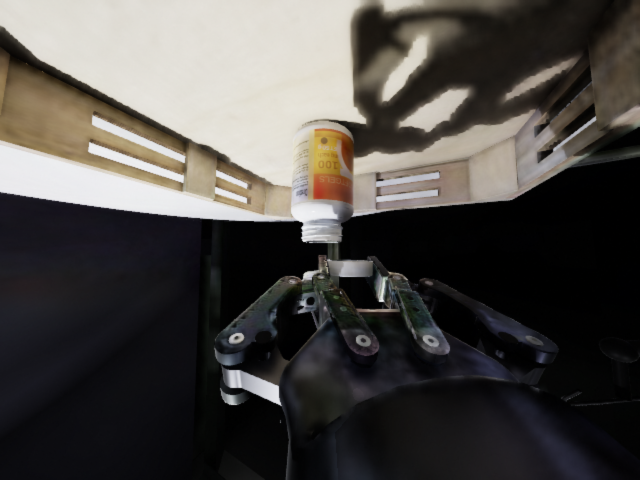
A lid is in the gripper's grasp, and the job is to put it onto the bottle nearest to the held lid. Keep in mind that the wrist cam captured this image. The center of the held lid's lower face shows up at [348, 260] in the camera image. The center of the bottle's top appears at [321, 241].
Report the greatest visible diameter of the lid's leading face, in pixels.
48

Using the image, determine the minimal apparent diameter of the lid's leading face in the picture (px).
2

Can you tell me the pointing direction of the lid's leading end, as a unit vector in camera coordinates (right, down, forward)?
[0.02, -1.00, 0.07]

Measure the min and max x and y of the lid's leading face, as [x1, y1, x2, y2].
[324, 259, 372, 261]

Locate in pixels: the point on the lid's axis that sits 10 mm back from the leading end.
[348, 272]

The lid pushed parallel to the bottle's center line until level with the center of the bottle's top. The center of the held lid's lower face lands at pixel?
[348, 241]

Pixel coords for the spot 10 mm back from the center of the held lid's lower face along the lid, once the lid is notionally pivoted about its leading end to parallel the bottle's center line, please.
[348, 272]

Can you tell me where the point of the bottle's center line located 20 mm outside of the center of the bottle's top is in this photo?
[321, 264]

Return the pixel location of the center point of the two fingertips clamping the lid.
[345, 265]
